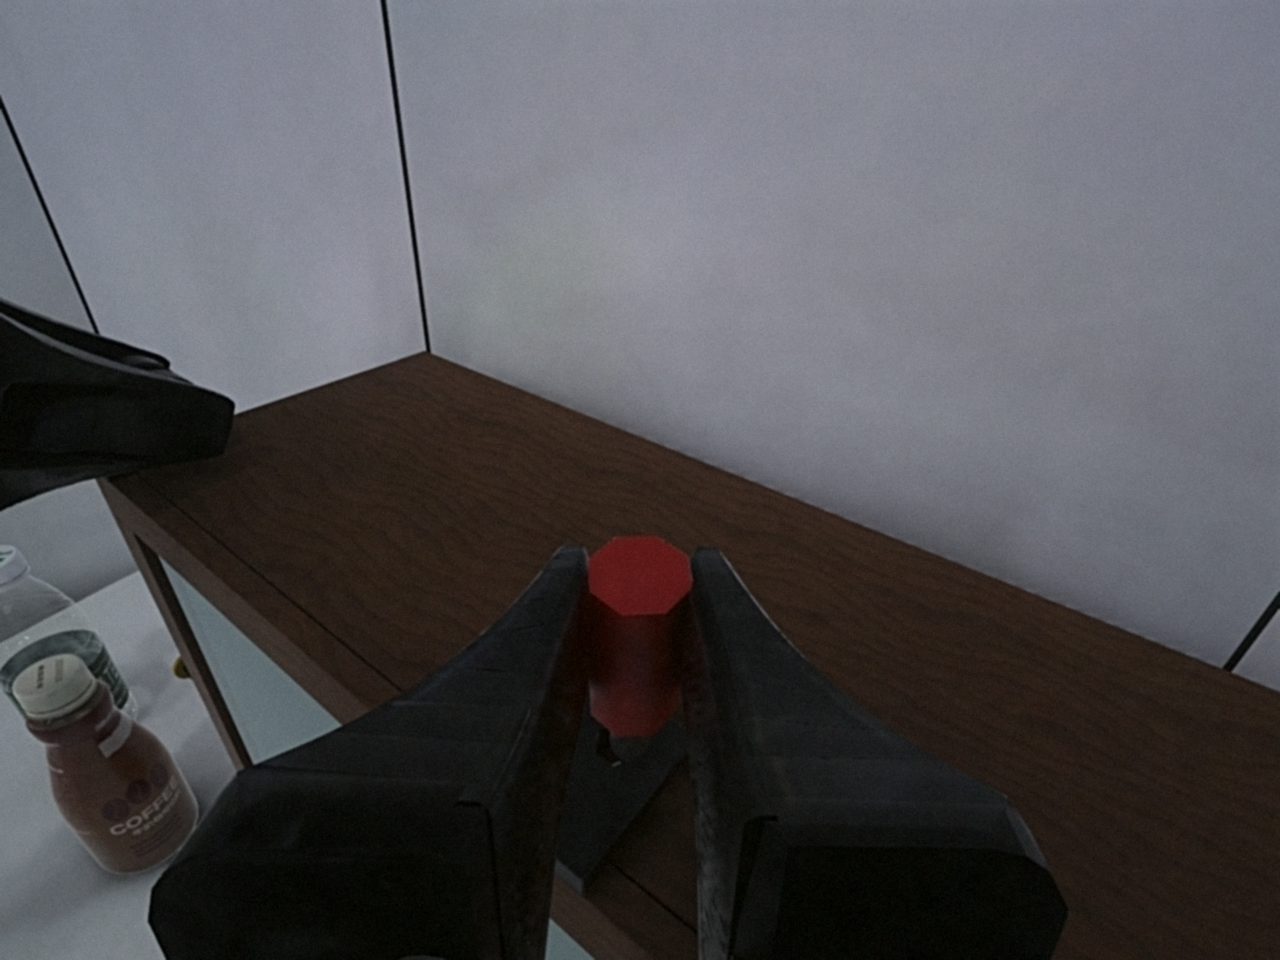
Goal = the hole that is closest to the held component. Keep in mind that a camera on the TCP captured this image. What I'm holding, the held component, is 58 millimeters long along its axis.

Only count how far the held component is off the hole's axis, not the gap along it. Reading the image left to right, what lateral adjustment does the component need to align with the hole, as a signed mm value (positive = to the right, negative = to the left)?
-2.6 mm

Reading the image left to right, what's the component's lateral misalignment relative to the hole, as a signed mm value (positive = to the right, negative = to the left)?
+2.6 mm

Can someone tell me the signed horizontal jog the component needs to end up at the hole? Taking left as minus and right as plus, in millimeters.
-2.6 mm

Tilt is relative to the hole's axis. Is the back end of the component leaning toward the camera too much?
Yes

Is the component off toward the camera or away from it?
toward
